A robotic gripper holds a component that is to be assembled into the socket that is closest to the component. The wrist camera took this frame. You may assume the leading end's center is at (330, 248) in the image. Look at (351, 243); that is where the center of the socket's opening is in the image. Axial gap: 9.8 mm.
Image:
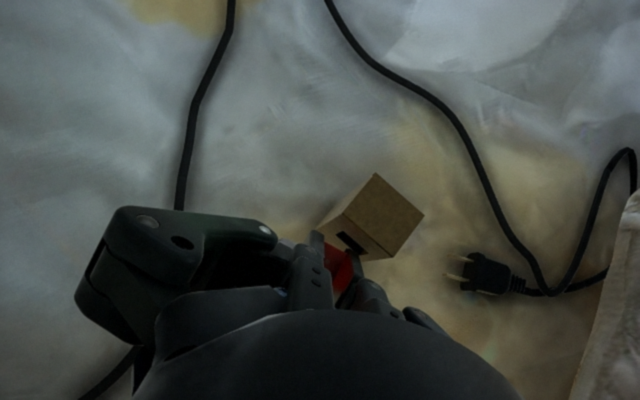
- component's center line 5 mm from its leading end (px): (326, 257)
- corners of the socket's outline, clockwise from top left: (334, 234), (343, 230), (369, 253), (359, 255)
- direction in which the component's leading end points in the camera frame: [0.45, -0.84, 0.30]
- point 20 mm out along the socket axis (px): (326, 274)
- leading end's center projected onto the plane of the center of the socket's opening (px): (343, 233)
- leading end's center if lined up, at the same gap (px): (339, 258)
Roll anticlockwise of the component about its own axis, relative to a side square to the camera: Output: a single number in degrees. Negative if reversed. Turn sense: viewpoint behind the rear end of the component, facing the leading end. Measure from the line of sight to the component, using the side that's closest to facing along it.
-9
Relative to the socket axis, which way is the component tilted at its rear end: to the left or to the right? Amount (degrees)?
right, 12°
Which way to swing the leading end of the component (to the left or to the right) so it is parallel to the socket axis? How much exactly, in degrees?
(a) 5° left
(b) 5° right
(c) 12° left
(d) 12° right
d
